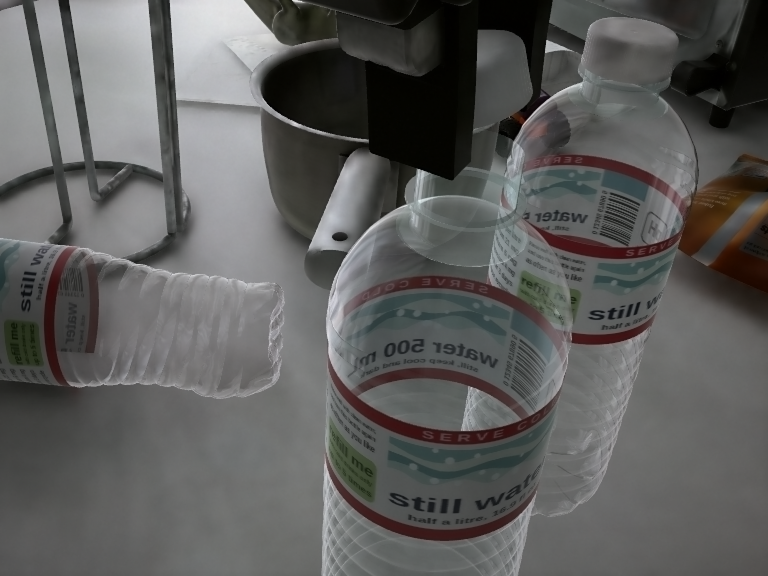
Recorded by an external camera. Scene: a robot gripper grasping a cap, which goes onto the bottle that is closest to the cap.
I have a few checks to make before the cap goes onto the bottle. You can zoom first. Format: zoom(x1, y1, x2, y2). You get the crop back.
zoom(350, 20, 620, 290)
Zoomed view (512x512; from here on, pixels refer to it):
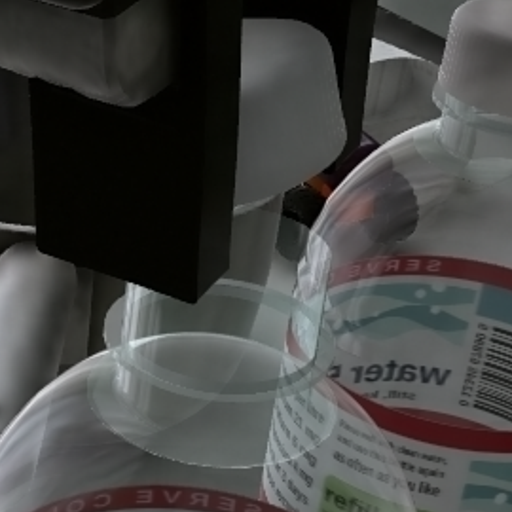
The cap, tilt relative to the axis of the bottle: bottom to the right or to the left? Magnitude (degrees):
right, 17 degrees
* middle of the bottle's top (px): (220, 330)
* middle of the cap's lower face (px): (224, 155)
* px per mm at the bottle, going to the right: 8.2
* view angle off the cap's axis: 67 degrees
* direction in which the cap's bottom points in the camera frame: [0.23, 0.80, 0.56]
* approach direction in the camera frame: [-0.06, 0.81, 0.59]
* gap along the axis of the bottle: 22.6 mm
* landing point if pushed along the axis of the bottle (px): (202, 328)
